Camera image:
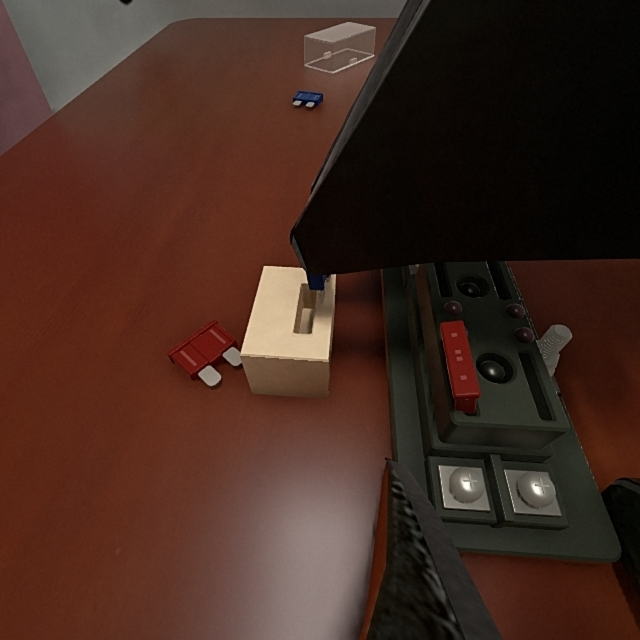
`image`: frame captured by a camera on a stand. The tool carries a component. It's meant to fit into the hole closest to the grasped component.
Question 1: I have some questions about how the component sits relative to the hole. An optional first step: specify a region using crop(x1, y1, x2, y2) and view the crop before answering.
crop(250, 210, 390, 350)
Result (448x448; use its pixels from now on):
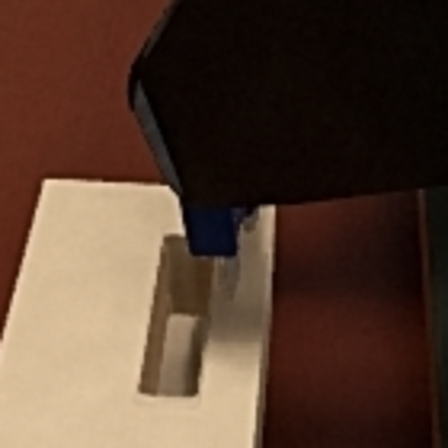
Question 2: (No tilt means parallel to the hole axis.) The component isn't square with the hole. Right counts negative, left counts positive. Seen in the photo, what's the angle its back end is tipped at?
6°
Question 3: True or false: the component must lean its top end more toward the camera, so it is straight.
True
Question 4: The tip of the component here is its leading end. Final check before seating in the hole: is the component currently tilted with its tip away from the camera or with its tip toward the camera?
It is tilted with its tip 7° toward the camera.
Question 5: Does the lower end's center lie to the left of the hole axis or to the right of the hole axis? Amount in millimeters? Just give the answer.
right, 6 mm
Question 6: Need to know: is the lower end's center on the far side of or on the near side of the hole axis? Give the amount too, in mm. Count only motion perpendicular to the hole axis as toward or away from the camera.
far side, 5 mm
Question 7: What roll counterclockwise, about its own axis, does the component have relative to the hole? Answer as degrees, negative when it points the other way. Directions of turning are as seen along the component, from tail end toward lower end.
-7
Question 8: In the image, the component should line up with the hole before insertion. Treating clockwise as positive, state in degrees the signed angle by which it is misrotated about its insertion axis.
+7°
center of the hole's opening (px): [179, 311]
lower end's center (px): [243, 255]
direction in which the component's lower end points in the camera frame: [0.12, 0.71, 0.69]
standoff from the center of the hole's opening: 2 mm
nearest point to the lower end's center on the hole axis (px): [178, 294]
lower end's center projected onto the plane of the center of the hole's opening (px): [242, 272]
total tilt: 10°
